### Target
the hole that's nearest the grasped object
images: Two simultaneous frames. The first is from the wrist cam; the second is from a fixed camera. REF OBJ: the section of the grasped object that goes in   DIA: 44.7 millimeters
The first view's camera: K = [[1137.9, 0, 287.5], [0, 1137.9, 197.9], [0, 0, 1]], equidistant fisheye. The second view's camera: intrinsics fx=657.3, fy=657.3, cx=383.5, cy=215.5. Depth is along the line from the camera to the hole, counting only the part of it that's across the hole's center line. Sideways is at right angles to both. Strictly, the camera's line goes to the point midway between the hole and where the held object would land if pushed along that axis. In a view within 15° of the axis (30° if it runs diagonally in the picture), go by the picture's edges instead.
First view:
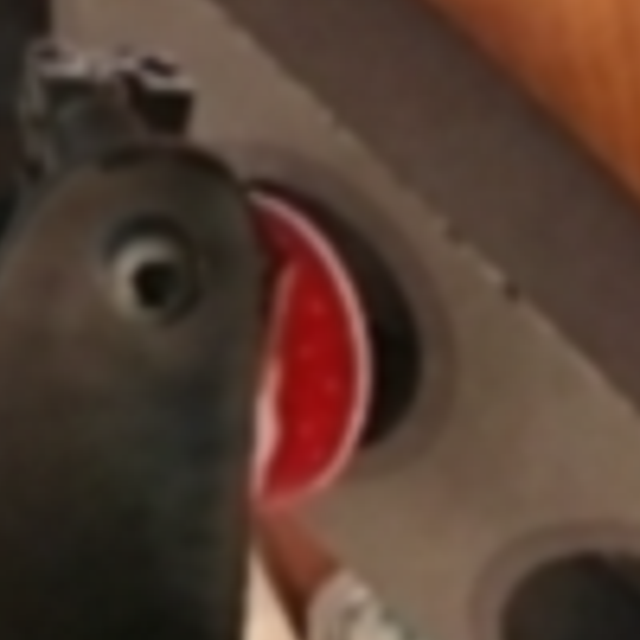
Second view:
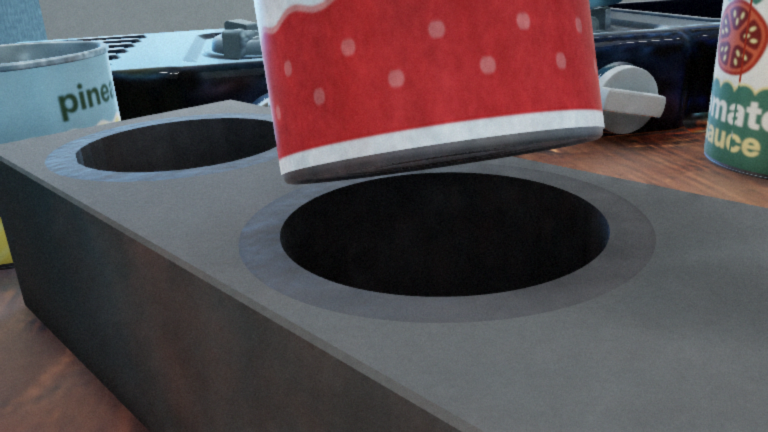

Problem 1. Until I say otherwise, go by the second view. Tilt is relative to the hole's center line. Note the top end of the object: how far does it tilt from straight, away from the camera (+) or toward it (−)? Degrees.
18.7°

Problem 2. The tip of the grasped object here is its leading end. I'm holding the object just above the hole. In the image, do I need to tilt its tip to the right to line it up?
No

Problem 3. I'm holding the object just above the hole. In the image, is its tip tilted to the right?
Yes

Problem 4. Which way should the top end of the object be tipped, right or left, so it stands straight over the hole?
It should be tipped right.
